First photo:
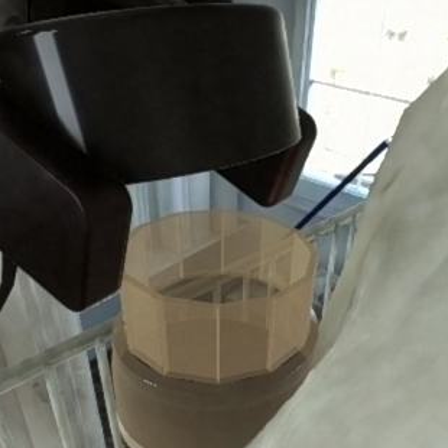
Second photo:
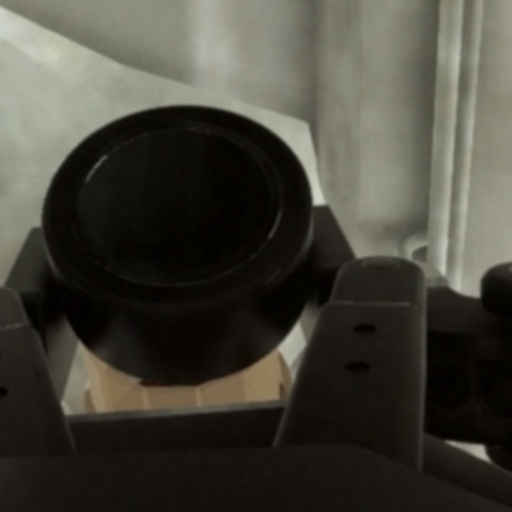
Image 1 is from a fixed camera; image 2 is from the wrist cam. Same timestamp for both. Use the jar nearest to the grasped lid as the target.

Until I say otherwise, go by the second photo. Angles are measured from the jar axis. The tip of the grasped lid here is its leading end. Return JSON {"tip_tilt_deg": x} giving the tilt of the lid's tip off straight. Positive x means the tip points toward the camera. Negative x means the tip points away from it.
{"tip_tilt_deg": -16}
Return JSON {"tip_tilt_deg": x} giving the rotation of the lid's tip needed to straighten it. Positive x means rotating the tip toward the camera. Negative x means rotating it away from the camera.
{"tip_tilt_deg": 16}
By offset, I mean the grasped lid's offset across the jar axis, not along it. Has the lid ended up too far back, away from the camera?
No
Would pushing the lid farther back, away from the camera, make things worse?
No
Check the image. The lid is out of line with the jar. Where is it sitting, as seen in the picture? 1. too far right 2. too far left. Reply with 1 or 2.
1
